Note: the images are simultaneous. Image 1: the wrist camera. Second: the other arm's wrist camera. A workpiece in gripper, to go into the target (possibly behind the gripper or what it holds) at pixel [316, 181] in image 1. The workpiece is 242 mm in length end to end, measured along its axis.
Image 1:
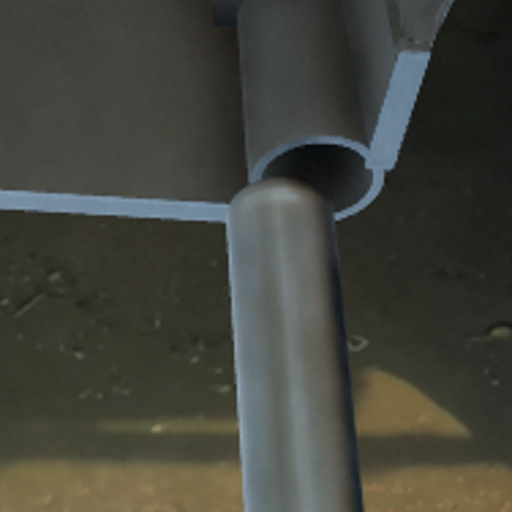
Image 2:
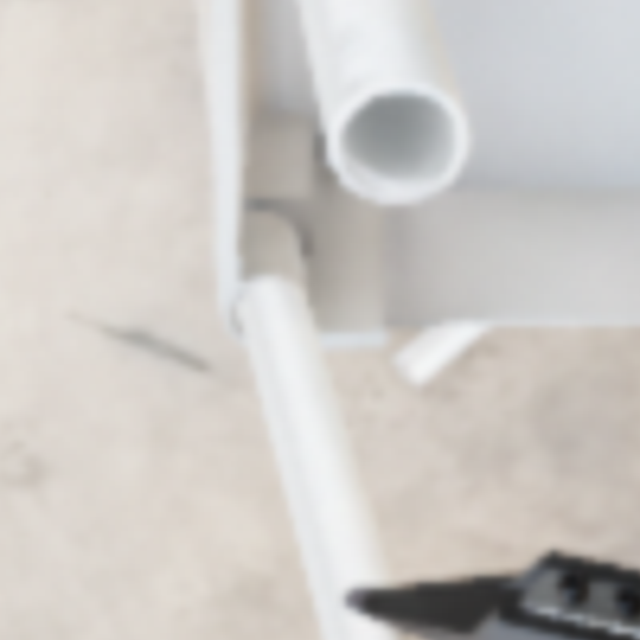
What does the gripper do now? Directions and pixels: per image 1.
Swing the workpiece's rear end 4° further from the camera, pivoting on its leading end. Shift the workpiece 5.2 mm to the right and 2.3 mm further from the camera. Then push it straight in.
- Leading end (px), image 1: (280, 213)
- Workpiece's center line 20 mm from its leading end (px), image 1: (289, 328)
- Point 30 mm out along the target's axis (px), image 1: (332, 362)
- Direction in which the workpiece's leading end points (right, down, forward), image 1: [-0.04, -0.81, 0.59]
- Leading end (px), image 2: (272, 306)
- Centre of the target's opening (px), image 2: (265, 313)
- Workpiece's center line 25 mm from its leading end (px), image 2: (289, 365)
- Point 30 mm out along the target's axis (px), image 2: (275, 386)
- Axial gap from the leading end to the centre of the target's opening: 6.9 mm
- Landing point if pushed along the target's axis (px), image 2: (270, 290)
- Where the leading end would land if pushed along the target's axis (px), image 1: (276, 173)
